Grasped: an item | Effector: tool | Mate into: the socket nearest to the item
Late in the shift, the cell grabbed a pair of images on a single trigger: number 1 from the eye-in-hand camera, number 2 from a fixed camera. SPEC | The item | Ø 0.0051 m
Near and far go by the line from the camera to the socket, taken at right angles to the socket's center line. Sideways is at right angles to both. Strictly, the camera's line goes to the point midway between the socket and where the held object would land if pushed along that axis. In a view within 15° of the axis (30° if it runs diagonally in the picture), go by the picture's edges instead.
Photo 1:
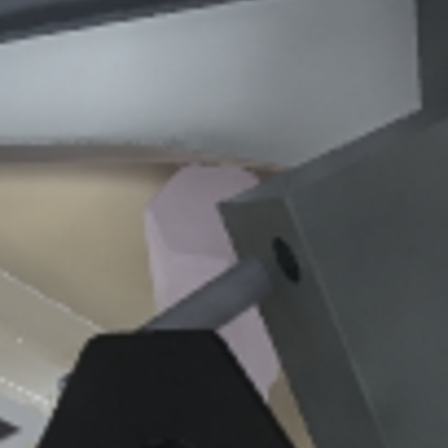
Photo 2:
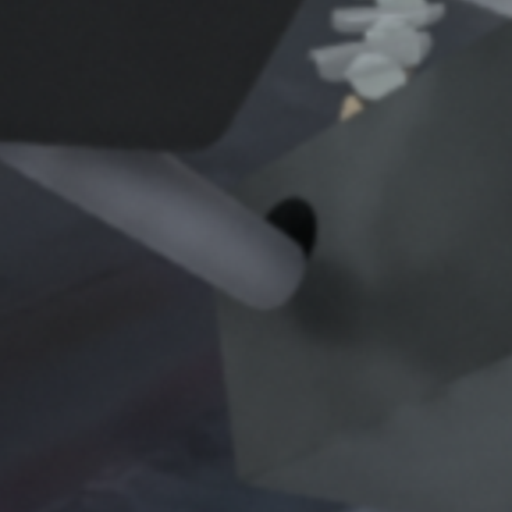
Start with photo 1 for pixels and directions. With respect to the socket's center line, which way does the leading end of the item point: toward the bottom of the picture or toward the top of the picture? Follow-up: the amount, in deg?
Up, 6°
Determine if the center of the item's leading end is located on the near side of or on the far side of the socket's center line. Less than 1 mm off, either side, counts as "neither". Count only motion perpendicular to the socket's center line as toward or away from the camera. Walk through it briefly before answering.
Photo 1: leading end at [259, 274], socket at [286, 260]
Photo 2: leading end at [276, 276], socket at [286, 237]
Let g be the gap along the axis, d the offset away from photo 1's camera, and s the offset downward in photo 1
s ≈ 0.0 mm
In photo 1 it looks 3.5 mm out along the axis: 0.93 g + 0.36 d = 3.5
In photo 2 it looks -0.3 mm out along the axis: 0.8 g - 0.47 d - 0.37 s = -0.3
Solving: g = 2.1 mm, d = 4.2 mm
=> Far side
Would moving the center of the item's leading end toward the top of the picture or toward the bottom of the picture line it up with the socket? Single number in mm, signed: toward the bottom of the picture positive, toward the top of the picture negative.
0.0
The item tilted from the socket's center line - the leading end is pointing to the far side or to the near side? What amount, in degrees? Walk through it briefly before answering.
If it were straight, the item would be seen about 70° from end-on
It's seen about 64° from end-on
Its rear end leans 70 - 64 = 6° to the near side, so its leading end points to the far side
=> Far side, 6°
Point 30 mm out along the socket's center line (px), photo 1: [46, 381]
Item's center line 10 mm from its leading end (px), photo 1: [193, 319]
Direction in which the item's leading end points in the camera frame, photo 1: [0.72, -0.39, 0.57]
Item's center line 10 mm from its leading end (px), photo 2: [142, 190]
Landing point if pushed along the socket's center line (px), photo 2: [302, 286]
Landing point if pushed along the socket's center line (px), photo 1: [275, 266]
